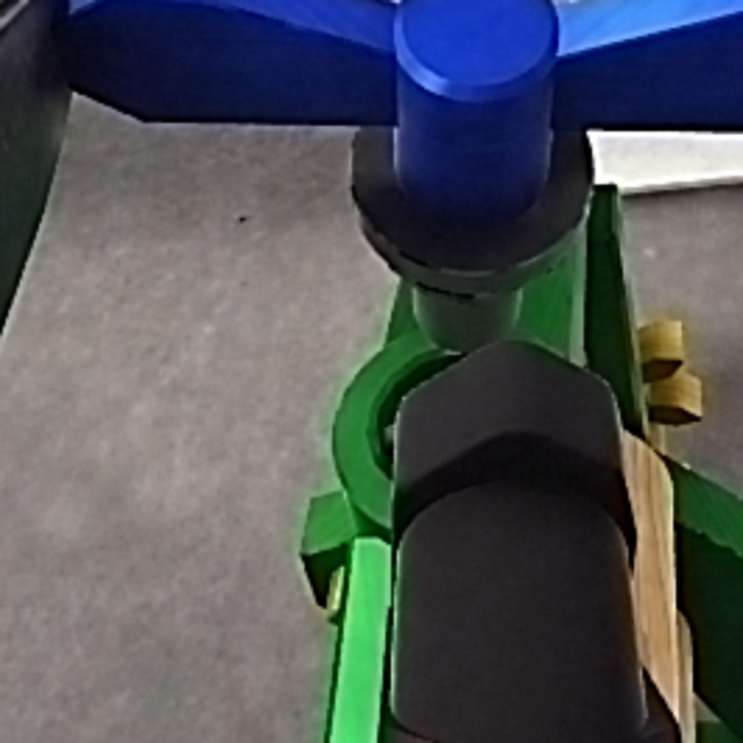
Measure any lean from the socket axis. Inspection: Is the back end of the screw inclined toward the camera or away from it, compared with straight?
The back end is inclined 16° toward the camera.
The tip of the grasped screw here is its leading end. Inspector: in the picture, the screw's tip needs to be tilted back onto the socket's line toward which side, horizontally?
Right
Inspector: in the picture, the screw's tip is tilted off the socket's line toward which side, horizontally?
Left
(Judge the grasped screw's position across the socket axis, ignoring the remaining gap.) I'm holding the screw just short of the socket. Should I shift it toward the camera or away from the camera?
I should shift it toward the camera.
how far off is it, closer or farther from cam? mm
farther, 2 mm
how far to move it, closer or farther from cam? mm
closer, 2 mm
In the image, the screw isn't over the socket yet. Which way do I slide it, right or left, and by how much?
Left, 4 mm
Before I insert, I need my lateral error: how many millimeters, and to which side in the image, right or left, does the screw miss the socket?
4 mm, right
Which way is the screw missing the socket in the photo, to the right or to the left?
It's missing it to the right.
